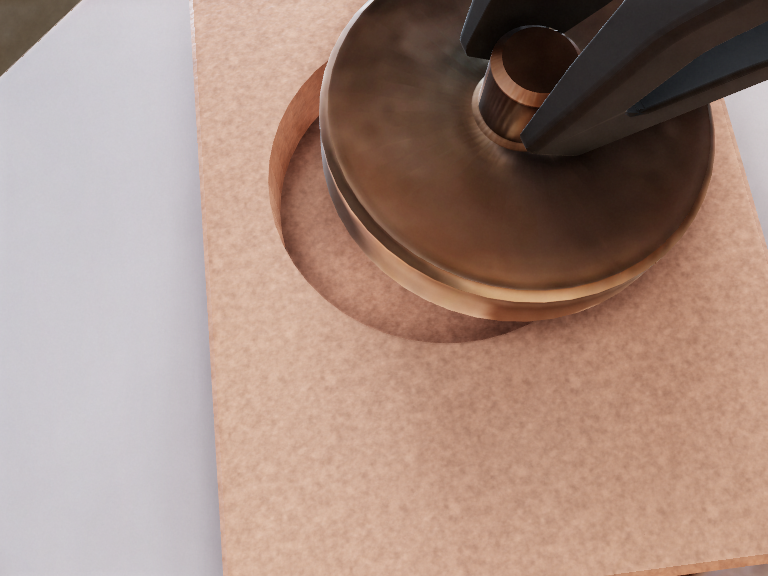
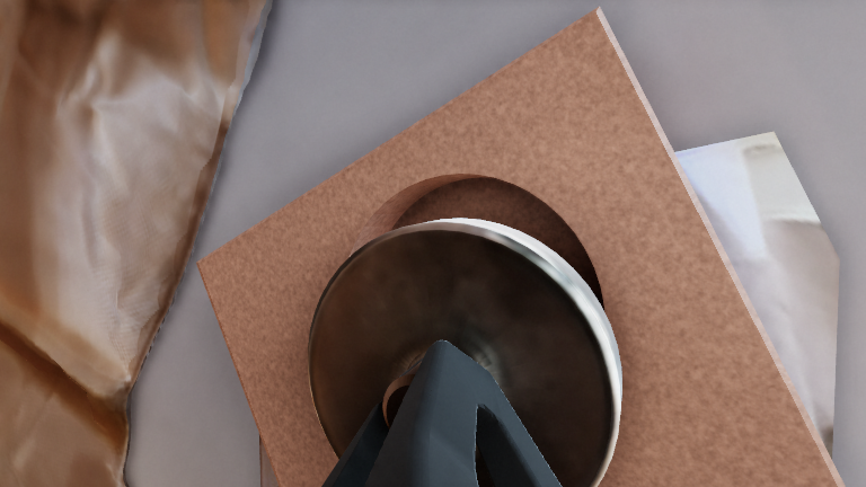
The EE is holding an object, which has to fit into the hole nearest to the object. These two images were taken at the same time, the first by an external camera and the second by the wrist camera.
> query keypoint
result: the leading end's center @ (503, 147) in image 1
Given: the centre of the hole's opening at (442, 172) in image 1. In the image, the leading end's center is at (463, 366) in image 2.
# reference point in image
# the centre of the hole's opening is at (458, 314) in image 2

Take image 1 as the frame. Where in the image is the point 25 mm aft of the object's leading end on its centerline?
(536, 69)

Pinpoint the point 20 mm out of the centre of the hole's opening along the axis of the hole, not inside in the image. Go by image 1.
(450, 122)

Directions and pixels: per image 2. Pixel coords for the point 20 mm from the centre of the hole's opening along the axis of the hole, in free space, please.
(422, 332)

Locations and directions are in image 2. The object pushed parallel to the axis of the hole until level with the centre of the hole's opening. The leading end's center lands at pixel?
(475, 357)

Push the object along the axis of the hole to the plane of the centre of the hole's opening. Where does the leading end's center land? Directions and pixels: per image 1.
(498, 166)

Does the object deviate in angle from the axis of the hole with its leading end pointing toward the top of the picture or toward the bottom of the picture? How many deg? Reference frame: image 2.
Up, 2.7°

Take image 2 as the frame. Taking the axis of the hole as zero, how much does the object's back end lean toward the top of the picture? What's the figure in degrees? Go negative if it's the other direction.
-2.7

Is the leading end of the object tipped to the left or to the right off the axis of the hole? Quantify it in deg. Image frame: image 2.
Left, 3.0°

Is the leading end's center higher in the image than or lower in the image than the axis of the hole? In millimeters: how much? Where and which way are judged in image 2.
Lower, 10.1 mm

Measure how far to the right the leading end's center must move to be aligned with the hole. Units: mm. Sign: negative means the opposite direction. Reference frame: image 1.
-10.5

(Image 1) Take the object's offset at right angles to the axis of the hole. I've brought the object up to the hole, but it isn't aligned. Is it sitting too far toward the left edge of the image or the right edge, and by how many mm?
The right edge, 10.5 mm
